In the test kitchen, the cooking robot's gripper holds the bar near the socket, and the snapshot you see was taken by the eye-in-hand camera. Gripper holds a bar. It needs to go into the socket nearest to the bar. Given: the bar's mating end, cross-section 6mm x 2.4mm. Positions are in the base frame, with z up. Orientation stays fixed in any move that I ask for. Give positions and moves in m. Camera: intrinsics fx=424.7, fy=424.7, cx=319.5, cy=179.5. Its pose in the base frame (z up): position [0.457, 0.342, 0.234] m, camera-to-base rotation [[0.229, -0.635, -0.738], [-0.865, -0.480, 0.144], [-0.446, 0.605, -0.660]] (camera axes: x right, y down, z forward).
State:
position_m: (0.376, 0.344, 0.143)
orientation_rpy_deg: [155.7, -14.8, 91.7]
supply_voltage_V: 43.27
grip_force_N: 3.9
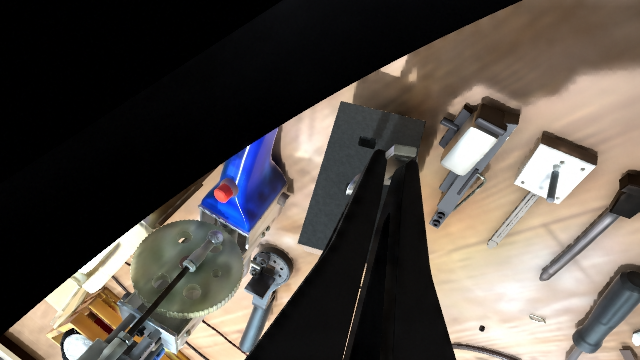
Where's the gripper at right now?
(0.376, 0.344, 0.143)
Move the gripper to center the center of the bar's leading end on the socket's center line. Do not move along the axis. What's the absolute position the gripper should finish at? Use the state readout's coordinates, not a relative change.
(0.378, 0.345, 0.139)
